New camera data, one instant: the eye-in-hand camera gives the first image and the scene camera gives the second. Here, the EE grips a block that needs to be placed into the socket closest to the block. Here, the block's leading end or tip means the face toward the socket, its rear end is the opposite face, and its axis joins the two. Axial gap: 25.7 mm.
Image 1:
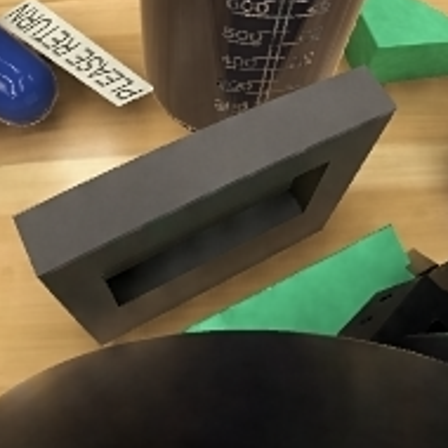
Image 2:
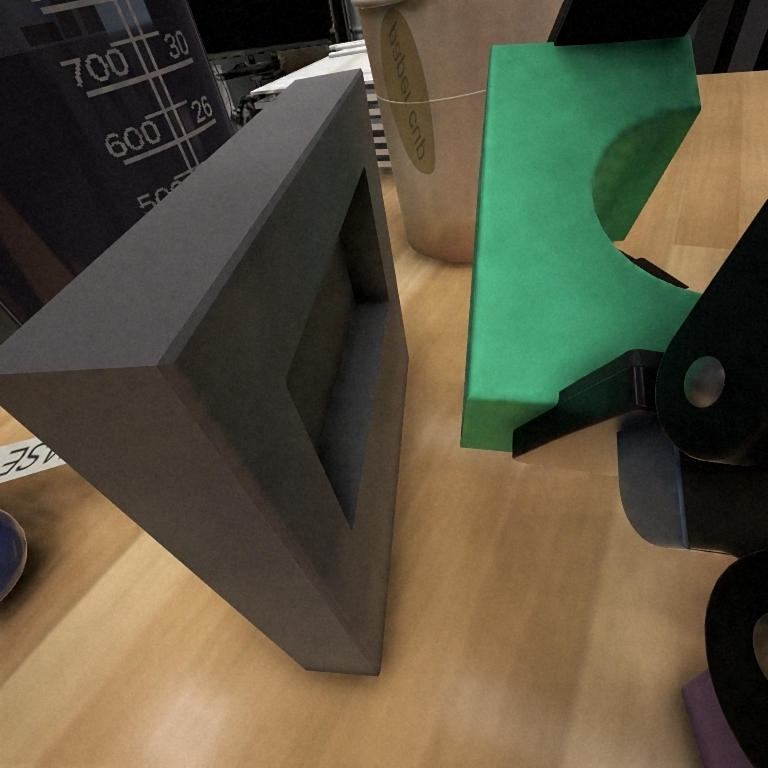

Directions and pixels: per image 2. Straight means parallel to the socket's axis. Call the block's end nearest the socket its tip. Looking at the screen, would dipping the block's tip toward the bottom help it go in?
Yes
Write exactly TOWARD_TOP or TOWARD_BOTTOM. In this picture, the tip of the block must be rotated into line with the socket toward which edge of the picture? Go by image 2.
TOWARD_BOTTOM
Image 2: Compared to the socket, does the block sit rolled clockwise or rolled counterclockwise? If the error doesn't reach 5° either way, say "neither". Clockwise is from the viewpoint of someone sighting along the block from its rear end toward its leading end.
Counterclockwise
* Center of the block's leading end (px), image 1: (281, 286)
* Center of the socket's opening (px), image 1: (218, 237)
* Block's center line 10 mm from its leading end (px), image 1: (296, 316)
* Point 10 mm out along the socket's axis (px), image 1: (233, 263)
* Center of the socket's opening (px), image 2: (359, 323)
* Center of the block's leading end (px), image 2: (474, 257)
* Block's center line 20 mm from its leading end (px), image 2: (575, 259)
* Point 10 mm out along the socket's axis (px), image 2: (403, 320)
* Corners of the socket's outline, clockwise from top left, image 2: (364, 164), (389, 300), (352, 532), (284, 381)
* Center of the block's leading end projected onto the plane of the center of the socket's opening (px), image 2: (354, 268)
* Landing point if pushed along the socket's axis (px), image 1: (238, 216)
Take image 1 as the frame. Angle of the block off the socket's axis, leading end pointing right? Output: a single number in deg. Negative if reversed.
5.2
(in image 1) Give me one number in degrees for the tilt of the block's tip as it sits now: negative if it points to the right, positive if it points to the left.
-5.2°
